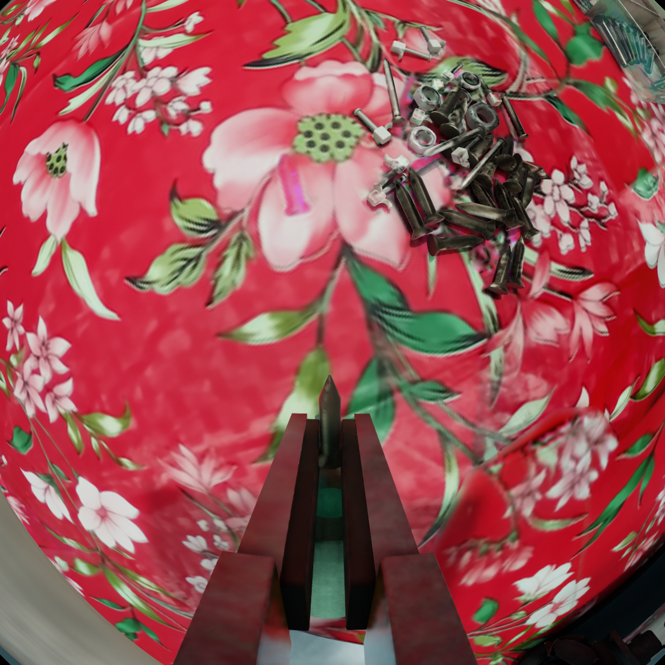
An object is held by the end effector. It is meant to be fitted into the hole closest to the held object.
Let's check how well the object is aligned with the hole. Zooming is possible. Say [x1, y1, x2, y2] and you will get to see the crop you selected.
[160, 310, 440, 590]
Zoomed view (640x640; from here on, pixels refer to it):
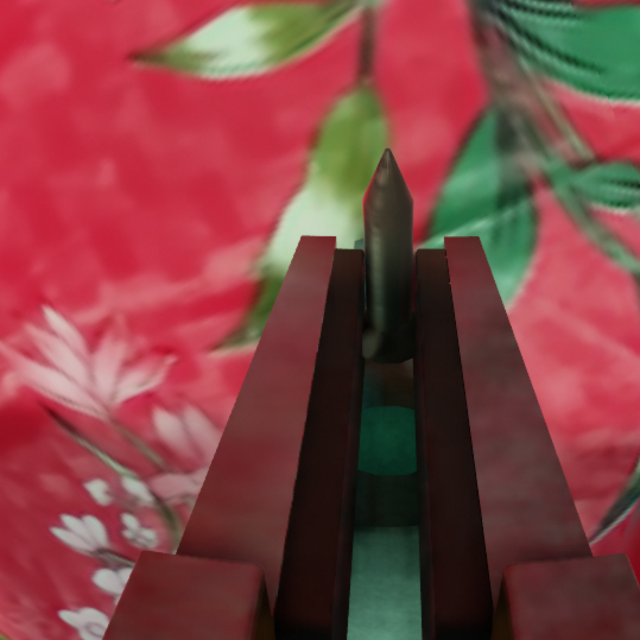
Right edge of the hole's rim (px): [448, 438]
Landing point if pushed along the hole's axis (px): [388, 387]
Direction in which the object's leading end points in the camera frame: [0.00, 0.89, 0.46]
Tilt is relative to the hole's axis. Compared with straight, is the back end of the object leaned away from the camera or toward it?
Toward the camera
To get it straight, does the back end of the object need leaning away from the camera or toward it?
Away from the camera
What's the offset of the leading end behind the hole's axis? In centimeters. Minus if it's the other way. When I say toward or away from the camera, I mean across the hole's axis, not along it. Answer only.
0.9
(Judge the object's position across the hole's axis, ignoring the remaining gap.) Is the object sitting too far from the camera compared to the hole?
Yes
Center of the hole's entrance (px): [389, 438]
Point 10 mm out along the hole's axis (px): [390, 355]
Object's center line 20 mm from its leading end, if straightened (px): [392, 154]
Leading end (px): [389, 334]
